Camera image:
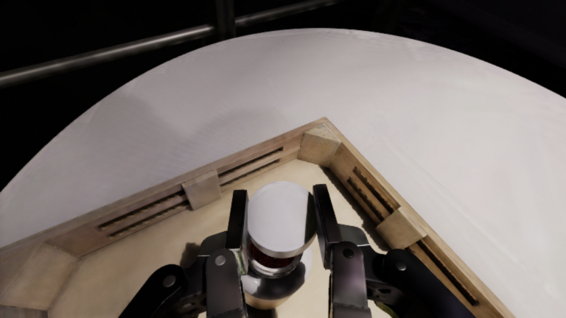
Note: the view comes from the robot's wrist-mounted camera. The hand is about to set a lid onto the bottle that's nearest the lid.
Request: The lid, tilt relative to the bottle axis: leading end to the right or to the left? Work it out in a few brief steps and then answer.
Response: Leading end at [282, 221]
10 mm back along its center line: [282, 214]
If it were straight, that would be at [284, 214]
The difference has a component of 2.5 px to the left
At about 1.89 px/mm, that's 2.5 / 1.89 = 1.3 mm
Its top leans asin(1.3 / 10) = 7° that way, so its leading end points to the right
Answer: right
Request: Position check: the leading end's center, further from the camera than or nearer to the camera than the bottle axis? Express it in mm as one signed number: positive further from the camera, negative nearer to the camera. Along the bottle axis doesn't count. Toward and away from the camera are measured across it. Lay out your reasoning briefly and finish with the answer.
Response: Leading end at [282, 221], bottle at [274, 240]
Gap along the axis ≈ 12.4 mm
Pushed straight on, it lands at [280, 228]
Its miss has a component of 12.4 px further from the camera
Scale that way ≈ 1.65 px/mm
Offset = 12.4 / 1.65 = 7.5 mm
Answer: 7.5
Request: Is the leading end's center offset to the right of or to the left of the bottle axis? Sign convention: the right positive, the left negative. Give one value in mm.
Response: 1.4
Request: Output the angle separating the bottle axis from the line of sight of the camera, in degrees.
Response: 18°
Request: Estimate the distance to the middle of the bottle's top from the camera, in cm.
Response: 15.2 cm
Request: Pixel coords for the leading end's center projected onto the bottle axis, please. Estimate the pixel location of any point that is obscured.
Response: [276, 233]
